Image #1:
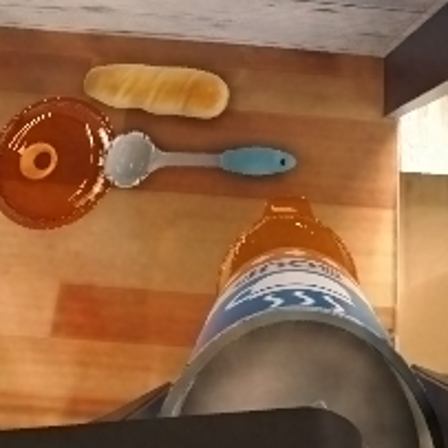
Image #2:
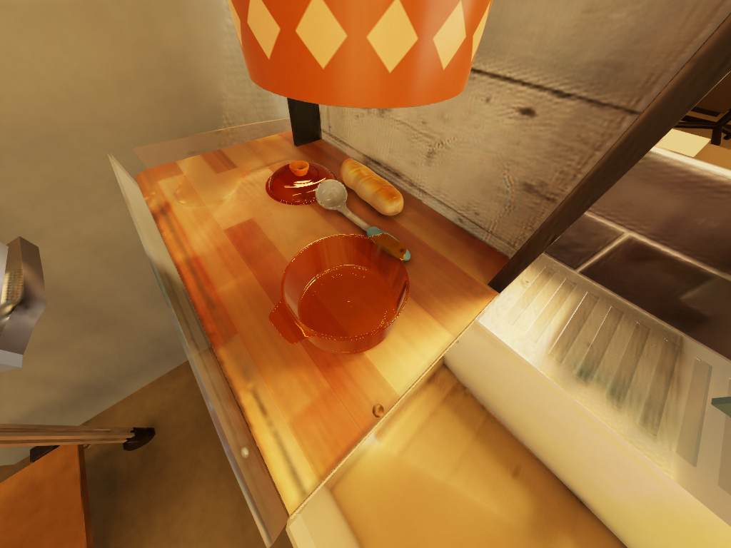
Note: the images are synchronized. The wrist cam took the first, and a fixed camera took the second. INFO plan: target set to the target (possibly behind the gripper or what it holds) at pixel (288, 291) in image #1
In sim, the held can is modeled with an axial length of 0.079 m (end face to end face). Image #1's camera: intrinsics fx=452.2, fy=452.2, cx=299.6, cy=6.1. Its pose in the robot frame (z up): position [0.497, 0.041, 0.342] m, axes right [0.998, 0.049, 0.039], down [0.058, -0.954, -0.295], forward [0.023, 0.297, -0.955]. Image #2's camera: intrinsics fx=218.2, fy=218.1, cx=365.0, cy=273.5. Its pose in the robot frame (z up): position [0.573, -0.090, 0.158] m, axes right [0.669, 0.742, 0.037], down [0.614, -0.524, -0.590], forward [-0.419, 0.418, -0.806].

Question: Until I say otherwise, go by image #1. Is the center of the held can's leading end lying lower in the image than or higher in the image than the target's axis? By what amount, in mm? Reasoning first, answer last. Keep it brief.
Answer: Leading end at (291, 341), target at (288, 291)
Gap along the axis ≈ 101.2 mm
Pushed straight in, it lands at (287, 271)
Its miss has a component of 20.3 px up in the image
Scale that way ≈ 1.92 px/mm
Offset = 20.3 / 1.92 = 10.6 mm
Answer: Higher, 10.6 mm

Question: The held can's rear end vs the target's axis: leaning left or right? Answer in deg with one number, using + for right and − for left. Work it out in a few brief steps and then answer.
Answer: Leading end at (291, 341)
30 mm back along its center line: (292, 379)
If it were straight, that would be at (292, 380)
The difference has a component of 0.2 px left
At about 3.15 px/mm, that's 0.2 / 3.15 = 0.1 mm
Its rear end leans asin(0.1 / 30) = 0° that way
Answer: 0
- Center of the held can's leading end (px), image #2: (359, 72)
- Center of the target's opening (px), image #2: (346, 277)
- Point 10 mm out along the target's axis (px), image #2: (345, 268)
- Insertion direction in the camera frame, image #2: [-0.04, 0.59, 0.81]
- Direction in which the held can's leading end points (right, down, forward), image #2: [-0.04, 0.60, 0.80]
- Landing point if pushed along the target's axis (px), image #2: (357, 268)
